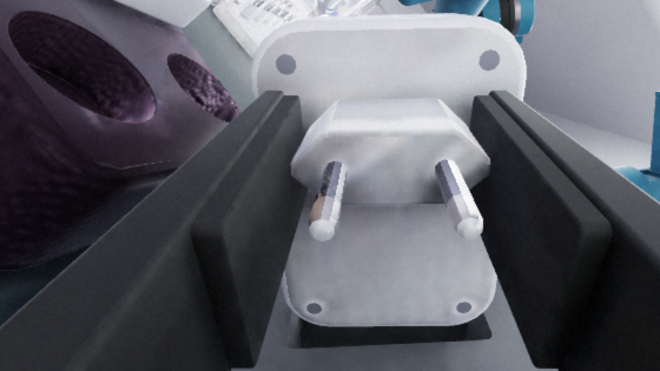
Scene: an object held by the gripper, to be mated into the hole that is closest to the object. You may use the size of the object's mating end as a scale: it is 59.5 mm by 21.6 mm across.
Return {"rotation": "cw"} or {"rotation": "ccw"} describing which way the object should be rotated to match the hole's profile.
{"rotation": "ccw"}
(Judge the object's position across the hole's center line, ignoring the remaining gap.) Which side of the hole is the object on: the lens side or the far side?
the far side
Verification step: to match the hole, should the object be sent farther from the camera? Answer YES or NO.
NO
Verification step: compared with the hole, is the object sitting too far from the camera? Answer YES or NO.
YES
